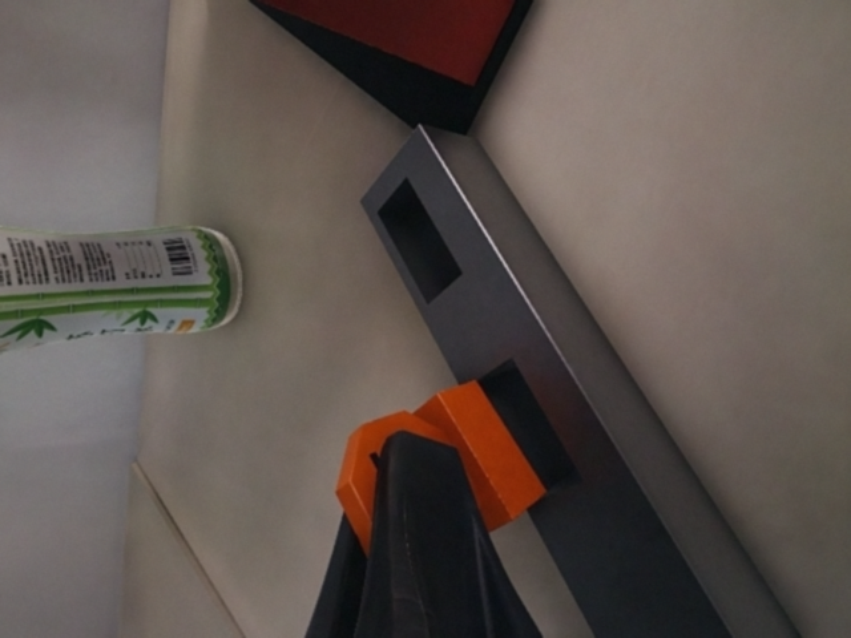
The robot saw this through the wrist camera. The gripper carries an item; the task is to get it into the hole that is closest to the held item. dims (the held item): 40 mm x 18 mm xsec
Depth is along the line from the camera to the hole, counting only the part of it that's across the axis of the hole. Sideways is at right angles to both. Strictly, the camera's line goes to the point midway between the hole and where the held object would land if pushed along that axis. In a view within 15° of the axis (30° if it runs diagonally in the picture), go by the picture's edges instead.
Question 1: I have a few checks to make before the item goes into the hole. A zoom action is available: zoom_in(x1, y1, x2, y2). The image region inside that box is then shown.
zoom_in(280, 268, 650, 638)
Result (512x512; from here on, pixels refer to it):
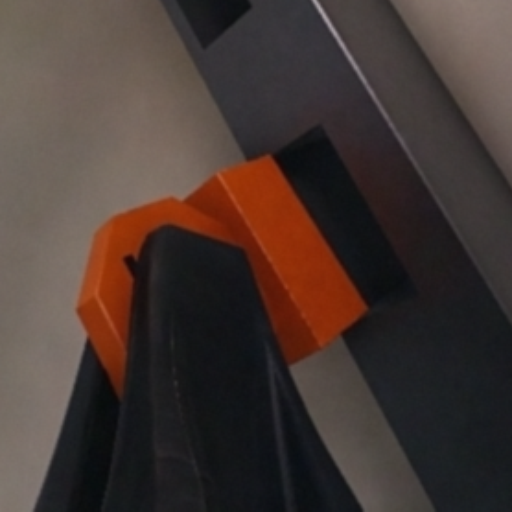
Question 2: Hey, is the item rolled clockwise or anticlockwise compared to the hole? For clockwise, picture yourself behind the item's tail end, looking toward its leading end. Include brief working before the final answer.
Across its leading end, its midline runs from (246, 173) to (340, 325)
Matched to the hole, that would run from (250, 170) to (335, 327)
So it's rolled about 4° anticlockwise
=> Anticlockwise
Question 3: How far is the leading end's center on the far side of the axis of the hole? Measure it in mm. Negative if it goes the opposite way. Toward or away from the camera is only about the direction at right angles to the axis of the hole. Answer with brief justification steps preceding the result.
Leading end at (291, 246), hole at (336, 222)
Gap along the axis ≈ 2.2 mm
Pushed straight in, it lands at (296, 243)
Its miss has a component of 44.9 px further from the camera
Scale that way ≈ 3.46 px/mm
Offset = 44.9 / 3.46 = 13.0 mm
=> +13.0
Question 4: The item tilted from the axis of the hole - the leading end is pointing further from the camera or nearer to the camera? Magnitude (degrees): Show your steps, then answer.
If it were straight, the item would be seen about 40° from end-on
It's seen about 36° from end-on
Its tail end leans 40 - 36 = 4° nearer to the camera, so its leading end points further from the camera
=> 4° further
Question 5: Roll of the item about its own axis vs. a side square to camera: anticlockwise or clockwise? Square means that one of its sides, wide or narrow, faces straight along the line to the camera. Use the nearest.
Anticlockwise
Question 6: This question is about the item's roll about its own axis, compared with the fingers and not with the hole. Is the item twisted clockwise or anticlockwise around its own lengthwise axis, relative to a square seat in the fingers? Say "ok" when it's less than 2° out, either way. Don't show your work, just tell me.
Anticlockwise
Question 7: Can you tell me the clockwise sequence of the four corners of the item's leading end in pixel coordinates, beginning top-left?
(223, 191), (270, 154), (369, 309), (312, 340)
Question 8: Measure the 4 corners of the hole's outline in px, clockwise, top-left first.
(263, 160), (320, 122), (420, 294), (352, 322)
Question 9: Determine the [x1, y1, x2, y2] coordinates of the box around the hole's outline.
[263, 122, 420, 322]
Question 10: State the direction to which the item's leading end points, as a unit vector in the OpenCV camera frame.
[0.62, -0.08, 0.78]
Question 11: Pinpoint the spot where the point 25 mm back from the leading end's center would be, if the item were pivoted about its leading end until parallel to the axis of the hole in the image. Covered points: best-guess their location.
(223, 284)
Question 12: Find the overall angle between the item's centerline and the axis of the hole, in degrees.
4
